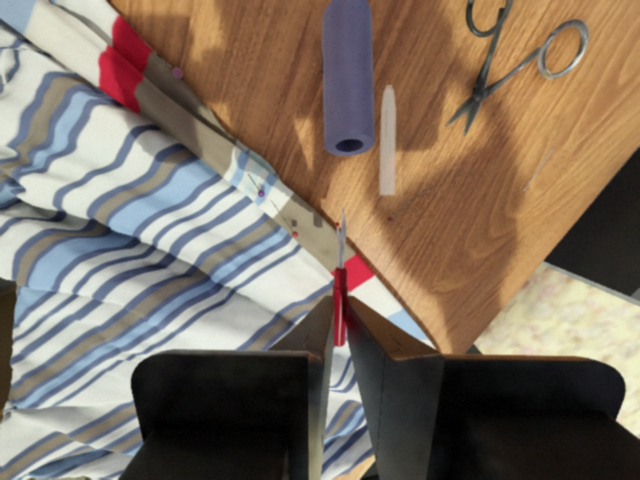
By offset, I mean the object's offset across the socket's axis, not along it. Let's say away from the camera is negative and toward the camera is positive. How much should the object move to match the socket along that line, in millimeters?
+2 mm

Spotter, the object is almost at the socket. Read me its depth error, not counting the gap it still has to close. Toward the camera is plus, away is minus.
-2 mm

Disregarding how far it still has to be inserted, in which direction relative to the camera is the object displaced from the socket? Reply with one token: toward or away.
away

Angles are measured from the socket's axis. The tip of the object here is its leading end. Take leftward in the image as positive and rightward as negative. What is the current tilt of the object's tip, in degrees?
-3°

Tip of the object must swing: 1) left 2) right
1

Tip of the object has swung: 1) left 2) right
2

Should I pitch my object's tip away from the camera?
Yes.

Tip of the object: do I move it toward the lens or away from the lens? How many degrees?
Away from the lens, 14°

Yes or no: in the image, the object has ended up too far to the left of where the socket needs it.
Yes
